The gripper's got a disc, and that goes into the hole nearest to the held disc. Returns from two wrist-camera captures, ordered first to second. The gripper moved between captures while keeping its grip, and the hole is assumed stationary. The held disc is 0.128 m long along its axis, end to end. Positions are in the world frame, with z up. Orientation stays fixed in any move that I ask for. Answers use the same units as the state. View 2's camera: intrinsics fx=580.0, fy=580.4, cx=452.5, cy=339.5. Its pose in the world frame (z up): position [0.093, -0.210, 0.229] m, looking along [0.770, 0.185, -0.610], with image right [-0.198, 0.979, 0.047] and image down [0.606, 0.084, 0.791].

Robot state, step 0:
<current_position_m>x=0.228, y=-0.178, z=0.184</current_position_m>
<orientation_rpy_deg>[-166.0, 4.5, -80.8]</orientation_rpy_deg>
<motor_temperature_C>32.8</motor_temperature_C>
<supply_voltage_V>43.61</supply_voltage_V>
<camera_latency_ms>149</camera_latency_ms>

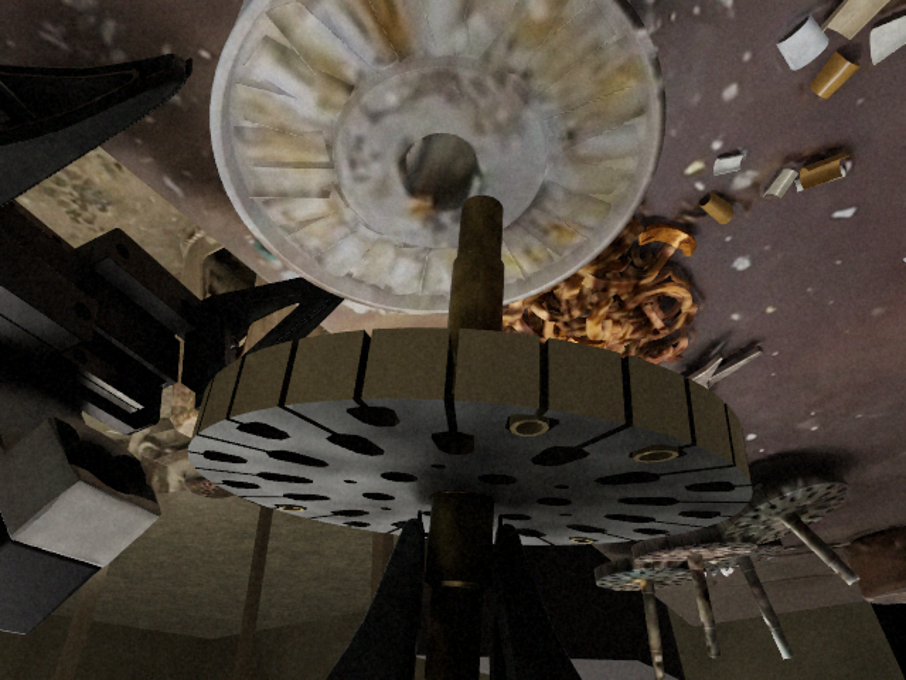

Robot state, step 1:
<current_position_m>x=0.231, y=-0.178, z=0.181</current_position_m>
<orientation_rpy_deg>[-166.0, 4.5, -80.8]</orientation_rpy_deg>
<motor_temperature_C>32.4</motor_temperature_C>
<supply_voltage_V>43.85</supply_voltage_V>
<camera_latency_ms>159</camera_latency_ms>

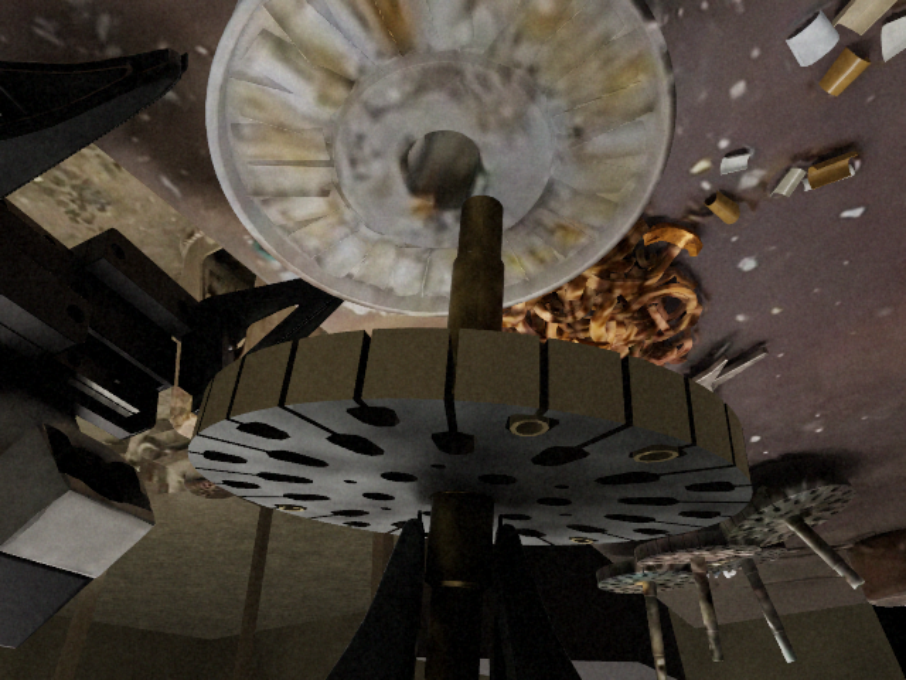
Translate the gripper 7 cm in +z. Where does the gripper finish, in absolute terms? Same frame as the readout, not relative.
x=0.231, y=-0.178, z=0.251
